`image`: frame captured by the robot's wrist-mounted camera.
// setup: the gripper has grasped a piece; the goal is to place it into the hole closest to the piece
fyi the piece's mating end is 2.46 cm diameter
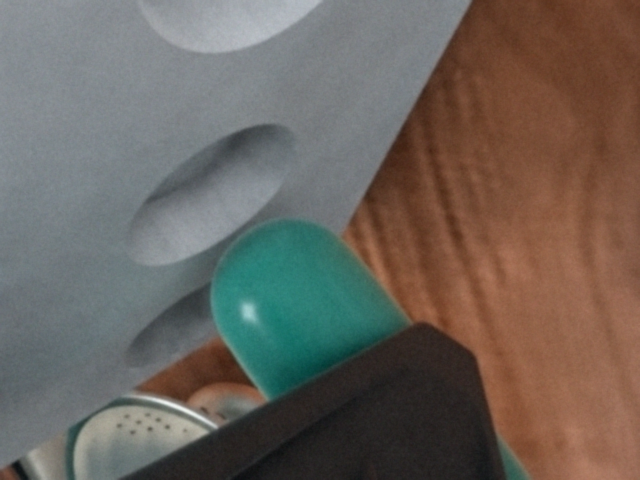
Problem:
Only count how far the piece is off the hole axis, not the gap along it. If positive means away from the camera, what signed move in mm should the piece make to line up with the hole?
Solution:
-10.2 mm

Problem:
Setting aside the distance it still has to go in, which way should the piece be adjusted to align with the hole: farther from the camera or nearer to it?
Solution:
Nearer

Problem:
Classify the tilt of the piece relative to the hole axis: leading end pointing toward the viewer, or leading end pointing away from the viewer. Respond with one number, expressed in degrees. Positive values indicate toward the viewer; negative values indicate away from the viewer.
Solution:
+15.1

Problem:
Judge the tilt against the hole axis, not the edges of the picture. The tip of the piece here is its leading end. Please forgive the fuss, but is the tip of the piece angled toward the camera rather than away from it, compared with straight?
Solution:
Yes
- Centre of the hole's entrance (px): (216, 199)
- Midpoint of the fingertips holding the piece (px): (378, 373)
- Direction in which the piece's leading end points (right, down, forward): [-0.62, -0.79, 0.01]
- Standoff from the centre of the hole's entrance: 3.0 mm
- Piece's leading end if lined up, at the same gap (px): (228, 214)
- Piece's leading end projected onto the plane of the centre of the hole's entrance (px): (231, 220)
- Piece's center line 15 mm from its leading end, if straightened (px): (299, 308)
